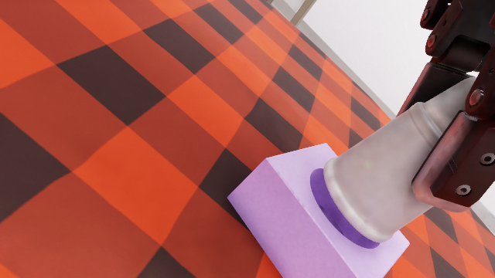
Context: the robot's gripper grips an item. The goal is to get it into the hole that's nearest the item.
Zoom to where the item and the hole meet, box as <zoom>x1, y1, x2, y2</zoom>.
<zoom>280, 98, 460, 278</zoom>
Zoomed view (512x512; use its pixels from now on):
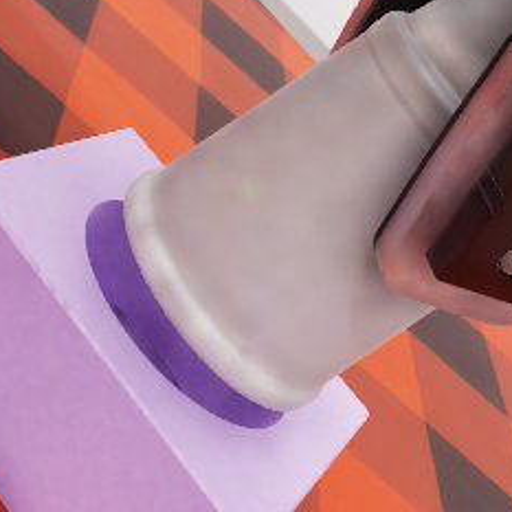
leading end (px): (214, 290)
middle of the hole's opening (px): (187, 307)
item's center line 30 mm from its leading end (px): (371, 184)
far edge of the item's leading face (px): (250, 261)
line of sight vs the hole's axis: 65°
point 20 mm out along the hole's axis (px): (279, 234)
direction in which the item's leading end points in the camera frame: [-0.65, 0.59, 0.47]
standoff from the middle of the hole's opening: 5.6 mm
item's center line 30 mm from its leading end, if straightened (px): (360, 174)
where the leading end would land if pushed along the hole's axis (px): (189, 310)
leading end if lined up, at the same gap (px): (212, 288)
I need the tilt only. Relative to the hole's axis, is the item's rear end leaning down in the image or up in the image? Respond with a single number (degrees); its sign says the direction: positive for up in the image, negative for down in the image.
-4
